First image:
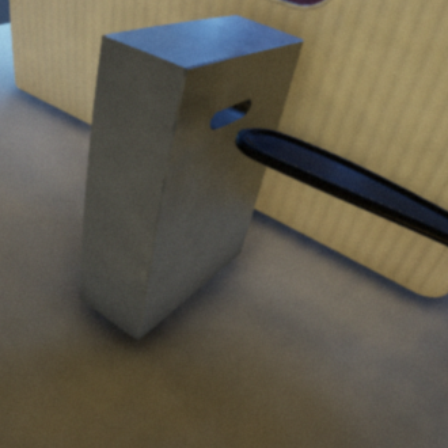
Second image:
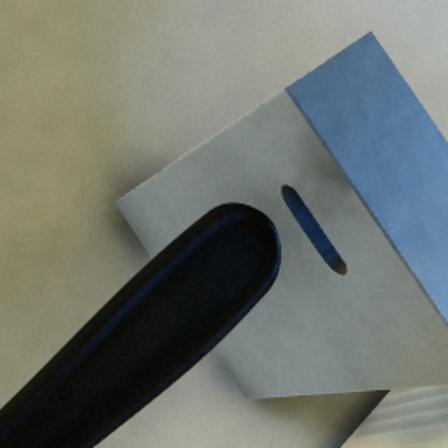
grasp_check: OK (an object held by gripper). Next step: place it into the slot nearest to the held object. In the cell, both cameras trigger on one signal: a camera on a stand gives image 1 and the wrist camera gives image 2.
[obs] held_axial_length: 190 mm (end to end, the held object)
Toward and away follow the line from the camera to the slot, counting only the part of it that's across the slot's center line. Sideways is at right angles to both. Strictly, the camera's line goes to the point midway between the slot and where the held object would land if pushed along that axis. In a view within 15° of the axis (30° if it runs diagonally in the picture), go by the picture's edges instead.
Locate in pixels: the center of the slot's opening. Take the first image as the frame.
[231, 114]

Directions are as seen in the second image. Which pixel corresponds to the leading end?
[268, 221]

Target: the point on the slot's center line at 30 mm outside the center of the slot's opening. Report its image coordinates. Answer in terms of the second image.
[210, 316]

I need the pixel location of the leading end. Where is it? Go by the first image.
[239, 133]

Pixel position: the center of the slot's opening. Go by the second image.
[312, 230]

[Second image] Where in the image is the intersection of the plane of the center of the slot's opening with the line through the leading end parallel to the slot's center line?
[291, 203]

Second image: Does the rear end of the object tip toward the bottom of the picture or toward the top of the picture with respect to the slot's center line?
down

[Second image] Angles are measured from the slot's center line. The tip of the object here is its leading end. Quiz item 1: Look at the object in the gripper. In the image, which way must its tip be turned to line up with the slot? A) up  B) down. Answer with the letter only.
B

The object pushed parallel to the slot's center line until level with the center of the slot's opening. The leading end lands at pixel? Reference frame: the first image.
[217, 123]

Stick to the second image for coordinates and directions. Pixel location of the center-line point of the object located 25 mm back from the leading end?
[183, 299]

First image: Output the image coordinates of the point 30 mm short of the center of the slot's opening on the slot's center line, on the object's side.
[326, 159]

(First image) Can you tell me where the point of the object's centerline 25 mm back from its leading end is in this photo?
[324, 173]

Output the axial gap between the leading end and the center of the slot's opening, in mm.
7 mm
